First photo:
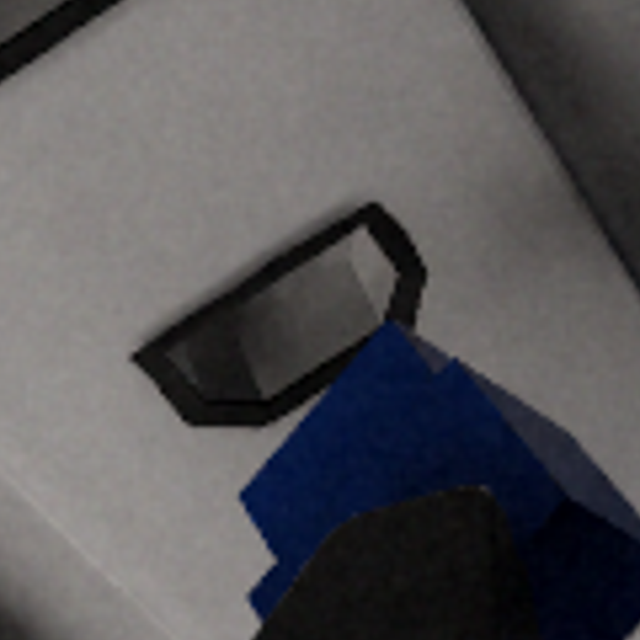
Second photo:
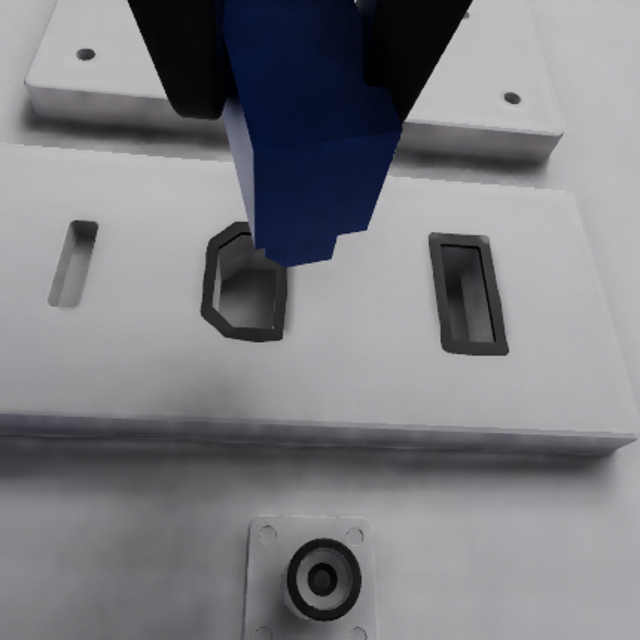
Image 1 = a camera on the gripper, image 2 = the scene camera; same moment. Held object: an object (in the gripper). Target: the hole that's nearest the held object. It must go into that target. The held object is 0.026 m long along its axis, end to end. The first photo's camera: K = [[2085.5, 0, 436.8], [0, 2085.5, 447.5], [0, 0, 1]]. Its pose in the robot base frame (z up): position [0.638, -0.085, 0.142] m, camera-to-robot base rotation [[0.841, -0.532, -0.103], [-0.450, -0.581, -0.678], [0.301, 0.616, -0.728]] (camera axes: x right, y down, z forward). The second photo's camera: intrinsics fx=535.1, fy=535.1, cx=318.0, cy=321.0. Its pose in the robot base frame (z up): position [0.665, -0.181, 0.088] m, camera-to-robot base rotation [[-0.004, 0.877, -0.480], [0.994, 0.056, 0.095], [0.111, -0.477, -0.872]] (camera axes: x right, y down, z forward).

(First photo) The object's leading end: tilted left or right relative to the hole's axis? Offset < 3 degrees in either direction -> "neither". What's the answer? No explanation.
left
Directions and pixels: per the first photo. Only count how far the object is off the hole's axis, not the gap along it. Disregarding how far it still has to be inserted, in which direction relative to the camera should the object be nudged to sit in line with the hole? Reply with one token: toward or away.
away
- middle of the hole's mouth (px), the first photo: [294, 330]
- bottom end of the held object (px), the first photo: [352, 431]
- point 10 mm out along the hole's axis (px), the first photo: [328, 407]
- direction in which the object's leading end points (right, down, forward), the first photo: [-0.41, -0.55, 0.73]
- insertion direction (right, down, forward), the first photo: [-0.30, -0.62, 0.73]
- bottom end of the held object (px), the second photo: [285, 209]
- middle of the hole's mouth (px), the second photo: [245, 277]
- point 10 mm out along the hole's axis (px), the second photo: [245, 240]
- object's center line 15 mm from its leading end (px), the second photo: [292, 129]
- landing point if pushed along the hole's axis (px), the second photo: [278, 290]
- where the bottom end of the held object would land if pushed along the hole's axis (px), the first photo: [281, 272]
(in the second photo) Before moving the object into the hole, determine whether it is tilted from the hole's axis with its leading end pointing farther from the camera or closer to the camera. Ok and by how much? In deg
8 degrees farther
